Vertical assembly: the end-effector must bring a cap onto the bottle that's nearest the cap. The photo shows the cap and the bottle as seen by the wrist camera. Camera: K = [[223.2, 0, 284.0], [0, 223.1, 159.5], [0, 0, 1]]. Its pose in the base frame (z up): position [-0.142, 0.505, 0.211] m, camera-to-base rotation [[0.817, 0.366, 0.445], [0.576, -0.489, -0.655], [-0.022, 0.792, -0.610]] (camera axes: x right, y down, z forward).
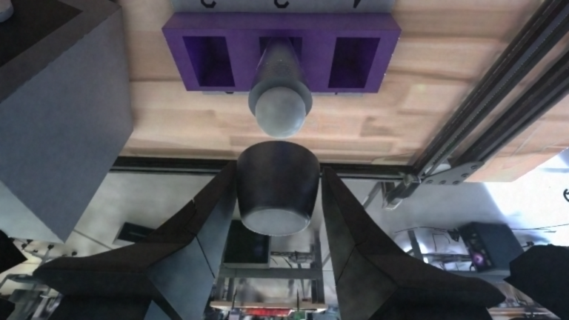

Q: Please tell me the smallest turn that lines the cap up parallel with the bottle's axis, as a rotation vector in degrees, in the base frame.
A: [2, 2, 0]
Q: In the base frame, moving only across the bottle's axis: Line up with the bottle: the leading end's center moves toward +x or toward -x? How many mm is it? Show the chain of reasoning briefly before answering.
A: Move to the right ≈ -0.2 mm, along [0.85, 0.53, 0.00]
Move further from the camera ≈ -0.2 mm, along [0.53, -0.85, 0.00]
x: -0.2 × 0.85 + -0.2 × 0.53 = -0.3 mm
Final answer: -x, 0.3 mm
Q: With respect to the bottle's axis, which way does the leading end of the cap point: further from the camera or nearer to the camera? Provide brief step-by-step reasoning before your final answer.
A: Leading end at (278, 169)
30 mm back along its center line: (275, 221)
If it were straight, that would be at (275, 222)
The difference has a component of 1.1 px nearer to the camera
At about 0.85 px/mm, that's 1.1 / 0.85 = 1.3 mm
Its tail end leans asin(1.3 / 30) = 2° that way, so its leading end points further from the camera
Final answer: Further
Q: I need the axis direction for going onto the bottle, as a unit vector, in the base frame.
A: [0.00, 0.00, -1.00]
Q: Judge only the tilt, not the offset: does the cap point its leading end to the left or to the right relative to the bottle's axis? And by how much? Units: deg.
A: Right, 1 degree
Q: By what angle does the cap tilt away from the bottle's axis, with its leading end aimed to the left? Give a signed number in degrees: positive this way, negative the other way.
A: -1
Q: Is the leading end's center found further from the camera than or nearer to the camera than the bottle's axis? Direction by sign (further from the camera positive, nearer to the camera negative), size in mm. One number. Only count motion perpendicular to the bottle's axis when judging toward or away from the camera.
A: 0.2
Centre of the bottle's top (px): (279, 131)
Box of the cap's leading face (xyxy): [236, 140, 320, 191]
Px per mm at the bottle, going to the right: 1.6
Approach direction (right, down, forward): [0.02, -0.79, 0.61]
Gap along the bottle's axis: 29.1 mm
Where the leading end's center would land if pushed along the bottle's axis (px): (280, 131)
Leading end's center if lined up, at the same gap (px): (278, 169)
